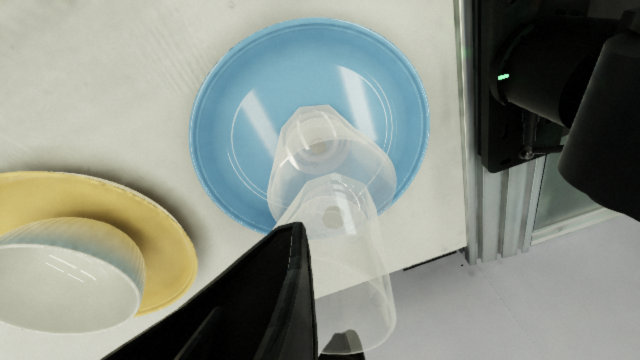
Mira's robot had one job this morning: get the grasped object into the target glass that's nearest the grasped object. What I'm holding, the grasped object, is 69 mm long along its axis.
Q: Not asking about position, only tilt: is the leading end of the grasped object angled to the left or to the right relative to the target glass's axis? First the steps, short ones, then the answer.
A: Leading end at (336, 205)
50 mm back along its center line: (321, 272)
If it were straight, that would be at (358, 276)
The difference has a component of 34.4 px to the left
At about 2.23 px/mm, that's 34.4 / 2.23 = 15.4 mm
Its rear end leans asin(15.4 / 50) = 18° that way, so its leading end points to the right
Answer: right
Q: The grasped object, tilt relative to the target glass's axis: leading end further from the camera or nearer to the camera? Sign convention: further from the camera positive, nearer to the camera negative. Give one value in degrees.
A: 8
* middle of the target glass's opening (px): (333, 196)
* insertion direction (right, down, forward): [-0.15, -0.56, 0.82]
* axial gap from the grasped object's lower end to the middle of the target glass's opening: 8.0 mm
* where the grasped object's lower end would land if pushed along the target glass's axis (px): (333, 197)
